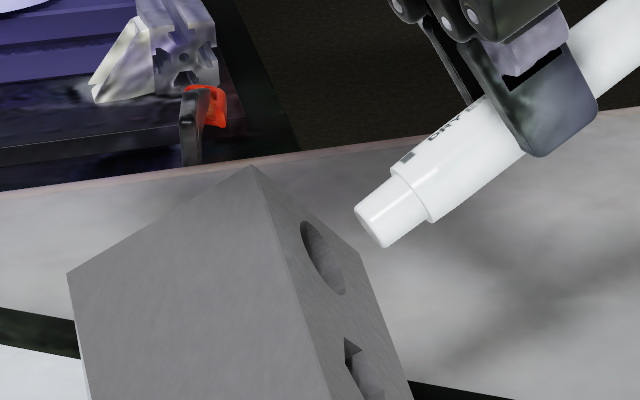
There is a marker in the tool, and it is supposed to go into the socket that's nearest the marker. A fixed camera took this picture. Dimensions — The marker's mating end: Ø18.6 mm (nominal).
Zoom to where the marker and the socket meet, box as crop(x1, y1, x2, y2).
crop(250, 80, 570, 400)
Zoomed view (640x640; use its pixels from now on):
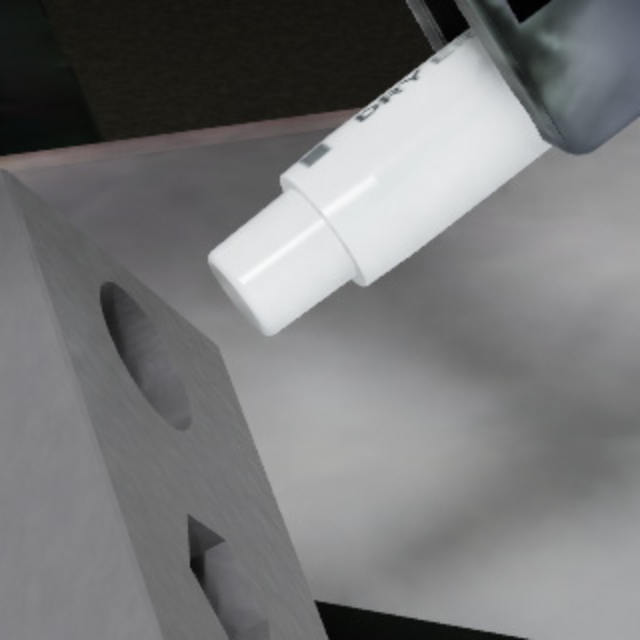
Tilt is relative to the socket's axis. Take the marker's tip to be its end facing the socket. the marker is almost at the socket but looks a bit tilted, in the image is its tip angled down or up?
its tip is angled down.
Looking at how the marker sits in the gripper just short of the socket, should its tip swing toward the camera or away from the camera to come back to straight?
Its tip should swing 19° away from the camera.
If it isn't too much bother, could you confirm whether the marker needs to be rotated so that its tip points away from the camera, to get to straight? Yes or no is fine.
Yes
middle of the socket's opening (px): (146, 355)
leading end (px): (235, 298)
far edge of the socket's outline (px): (165, 345)
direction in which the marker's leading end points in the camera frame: [-0.79, 0.60, -0.09]
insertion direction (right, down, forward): [-0.84, 0.48, 0.25]
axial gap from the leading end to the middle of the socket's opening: 14.1 mm
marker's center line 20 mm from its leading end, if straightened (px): (371, 222)
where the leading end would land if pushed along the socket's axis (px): (142, 350)
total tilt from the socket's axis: 21°
